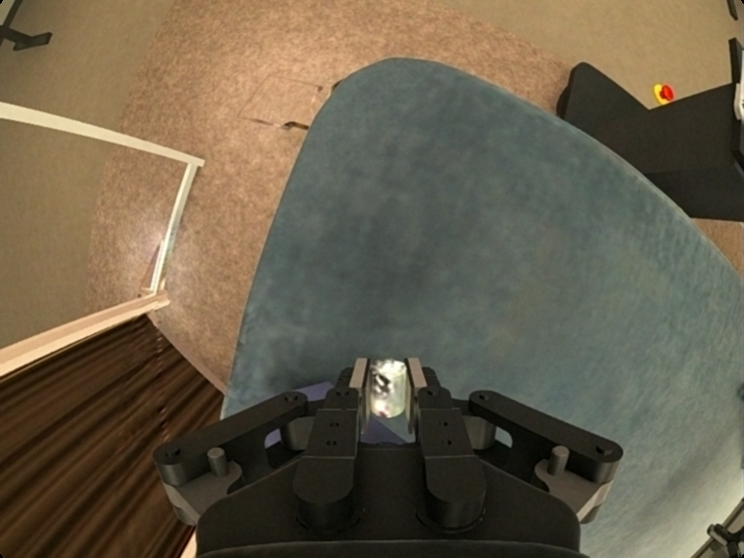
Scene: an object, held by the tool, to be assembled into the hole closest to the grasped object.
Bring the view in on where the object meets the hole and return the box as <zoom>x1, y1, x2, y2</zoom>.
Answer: <zoom>280, 320, 450, 490</zoom>
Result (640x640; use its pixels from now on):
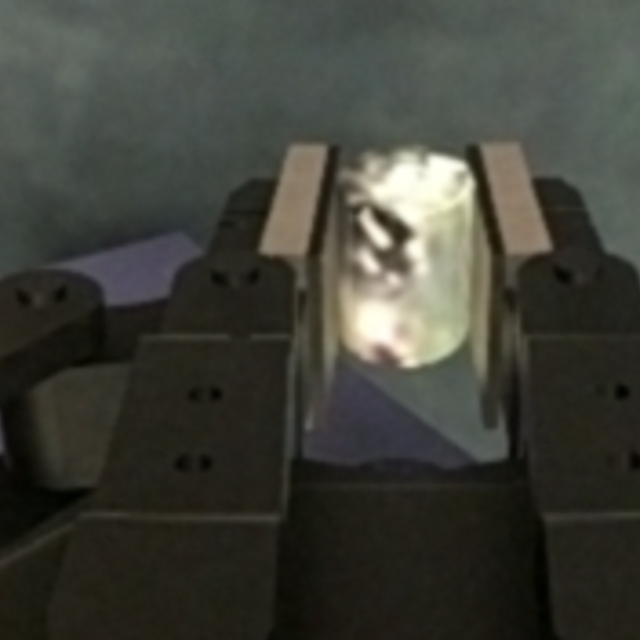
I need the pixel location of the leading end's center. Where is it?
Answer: (403, 326)
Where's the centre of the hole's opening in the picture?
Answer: (400, 496)
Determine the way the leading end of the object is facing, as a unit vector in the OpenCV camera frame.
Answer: [0.01, 0.96, 0.27]
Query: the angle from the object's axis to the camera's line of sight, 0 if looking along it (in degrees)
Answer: 51°
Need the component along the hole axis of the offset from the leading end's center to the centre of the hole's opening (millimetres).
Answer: 30.6 mm
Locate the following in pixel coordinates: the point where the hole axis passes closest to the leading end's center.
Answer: (420, 324)
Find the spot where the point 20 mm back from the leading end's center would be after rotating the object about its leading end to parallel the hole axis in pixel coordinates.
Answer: (416, 191)
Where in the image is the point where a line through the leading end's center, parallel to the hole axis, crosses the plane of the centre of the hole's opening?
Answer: (385, 499)
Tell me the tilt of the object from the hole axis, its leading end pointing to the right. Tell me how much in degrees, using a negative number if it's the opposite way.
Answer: 4
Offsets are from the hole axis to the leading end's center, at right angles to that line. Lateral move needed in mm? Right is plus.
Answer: 2.1 mm
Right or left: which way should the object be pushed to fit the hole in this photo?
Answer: It should be pushed to the right.
